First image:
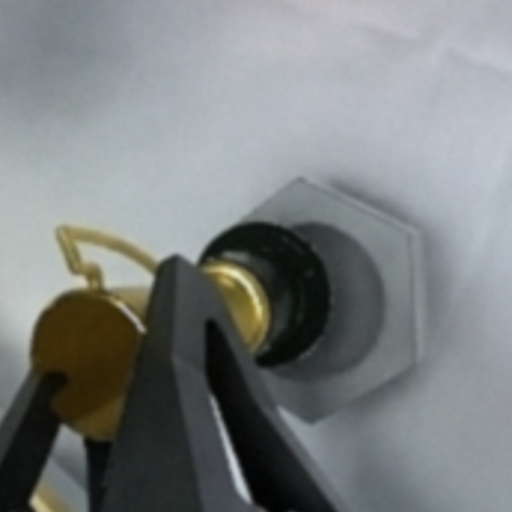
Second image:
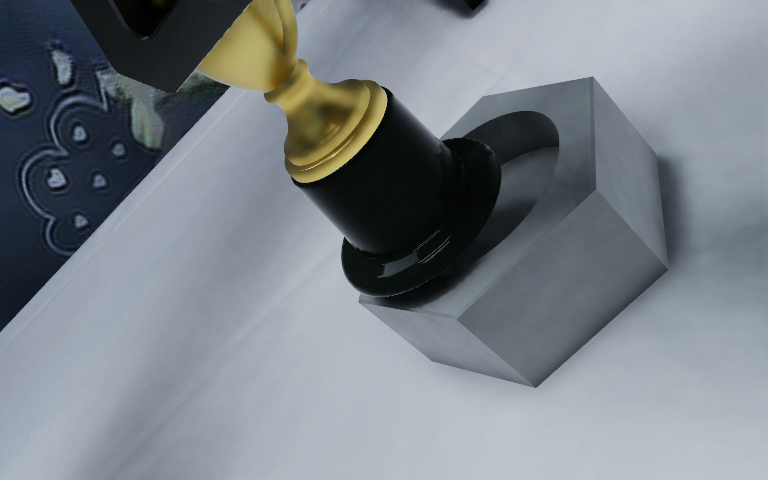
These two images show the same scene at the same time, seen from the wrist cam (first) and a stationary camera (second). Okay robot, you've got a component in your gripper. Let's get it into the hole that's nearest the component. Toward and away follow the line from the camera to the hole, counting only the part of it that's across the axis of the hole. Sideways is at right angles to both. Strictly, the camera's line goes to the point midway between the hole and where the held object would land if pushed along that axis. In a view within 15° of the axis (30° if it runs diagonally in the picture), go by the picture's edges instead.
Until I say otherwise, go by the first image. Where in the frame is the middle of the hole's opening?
(305, 303)
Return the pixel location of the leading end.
(259, 295)
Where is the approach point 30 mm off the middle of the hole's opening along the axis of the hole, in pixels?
(273, 312)
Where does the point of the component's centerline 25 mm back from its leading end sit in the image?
(229, 308)
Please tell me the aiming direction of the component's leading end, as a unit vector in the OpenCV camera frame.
[0.51, -0.13, 0.85]
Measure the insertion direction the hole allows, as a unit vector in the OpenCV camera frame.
[0.53, -0.06, 0.85]
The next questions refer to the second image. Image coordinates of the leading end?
(419, 216)
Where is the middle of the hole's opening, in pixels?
(470, 191)
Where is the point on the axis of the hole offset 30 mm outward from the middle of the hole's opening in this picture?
(392, 113)
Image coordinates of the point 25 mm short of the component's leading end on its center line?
(355, 151)
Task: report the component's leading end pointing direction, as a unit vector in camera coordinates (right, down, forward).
[0.62, 0.59, 0.52]
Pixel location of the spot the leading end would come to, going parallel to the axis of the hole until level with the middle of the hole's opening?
(437, 233)
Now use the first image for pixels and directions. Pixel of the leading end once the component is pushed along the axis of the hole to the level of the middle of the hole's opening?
(267, 294)
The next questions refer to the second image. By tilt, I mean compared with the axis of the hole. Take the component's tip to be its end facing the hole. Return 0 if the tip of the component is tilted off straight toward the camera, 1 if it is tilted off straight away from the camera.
1
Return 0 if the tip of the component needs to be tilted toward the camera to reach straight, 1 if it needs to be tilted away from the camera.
0
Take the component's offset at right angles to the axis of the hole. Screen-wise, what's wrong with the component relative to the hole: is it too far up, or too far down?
It's too far down on the screen.
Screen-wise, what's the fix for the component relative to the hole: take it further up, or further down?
Take it further up on the screen.
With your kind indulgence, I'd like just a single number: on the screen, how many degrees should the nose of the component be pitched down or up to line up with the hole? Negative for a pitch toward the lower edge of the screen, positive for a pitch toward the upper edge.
+2°
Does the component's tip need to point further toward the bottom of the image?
No
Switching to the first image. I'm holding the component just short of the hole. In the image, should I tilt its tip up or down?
Down
